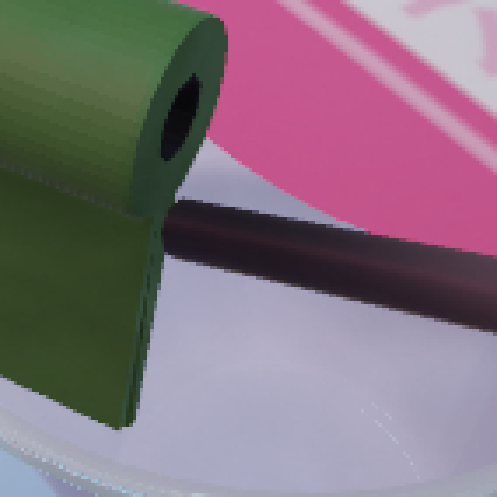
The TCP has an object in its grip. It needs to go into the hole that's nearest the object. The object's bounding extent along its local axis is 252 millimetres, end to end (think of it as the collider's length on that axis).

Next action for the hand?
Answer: Tilt the object's tail end 9 degrees toward the bottom of the picture and 17 degrees further from the camera, pivoting on its leading end. Move the object 8.0 mm toward the top of the picture and 4.5 mm further from the camera. Then guide it straight in.
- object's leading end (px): (179, 228)
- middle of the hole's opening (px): (180, 118)
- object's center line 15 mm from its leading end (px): (368, 268)
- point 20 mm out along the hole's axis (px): (437, 208)
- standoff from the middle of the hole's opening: 4.3 mm
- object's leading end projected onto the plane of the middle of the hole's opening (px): (127, 208)
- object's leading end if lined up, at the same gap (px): (232, 136)
